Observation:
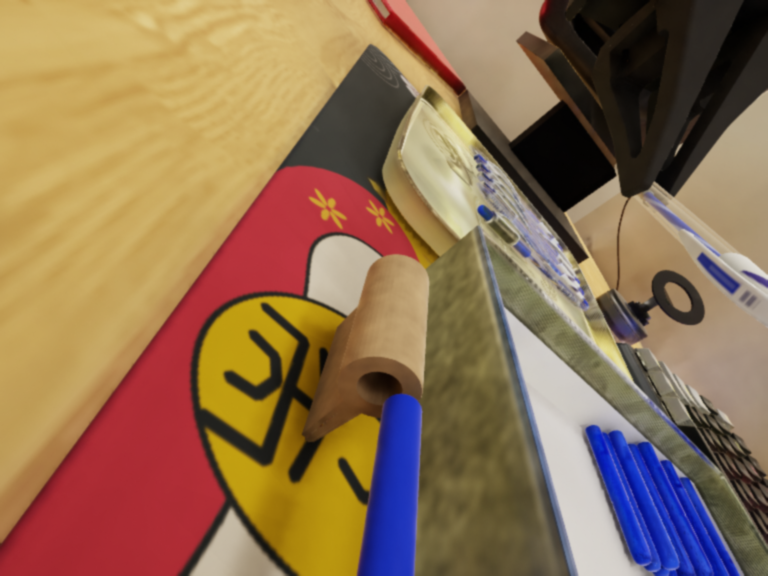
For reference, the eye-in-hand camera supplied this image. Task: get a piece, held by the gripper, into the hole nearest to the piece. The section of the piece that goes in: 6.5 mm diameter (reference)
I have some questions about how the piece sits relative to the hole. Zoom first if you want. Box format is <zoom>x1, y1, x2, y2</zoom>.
<zoom>220, 276, 520, 576</zoom>
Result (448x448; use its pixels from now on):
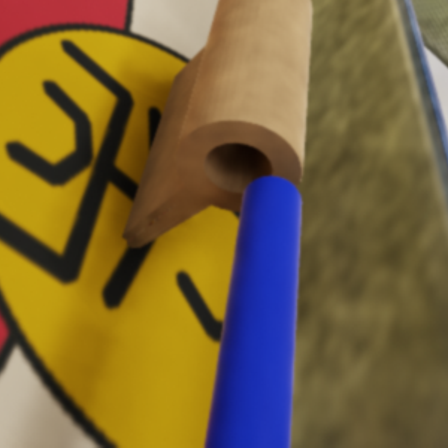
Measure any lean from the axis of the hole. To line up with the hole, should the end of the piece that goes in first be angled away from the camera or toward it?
toward
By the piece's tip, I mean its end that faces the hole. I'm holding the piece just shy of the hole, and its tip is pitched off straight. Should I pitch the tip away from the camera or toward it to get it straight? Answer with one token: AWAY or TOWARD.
TOWARD
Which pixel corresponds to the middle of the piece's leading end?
(272, 196)
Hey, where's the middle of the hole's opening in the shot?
(238, 168)
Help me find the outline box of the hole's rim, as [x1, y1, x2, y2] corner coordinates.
[204, 143, 272, 192]
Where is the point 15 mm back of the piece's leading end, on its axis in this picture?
(260, 313)
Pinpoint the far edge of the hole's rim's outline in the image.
(235, 192)
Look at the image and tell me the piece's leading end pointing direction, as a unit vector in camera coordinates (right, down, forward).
[0.11, -0.48, 0.87]
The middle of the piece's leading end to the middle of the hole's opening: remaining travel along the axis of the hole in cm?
0.4 cm
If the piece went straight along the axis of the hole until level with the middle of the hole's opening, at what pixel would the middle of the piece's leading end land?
(274, 173)
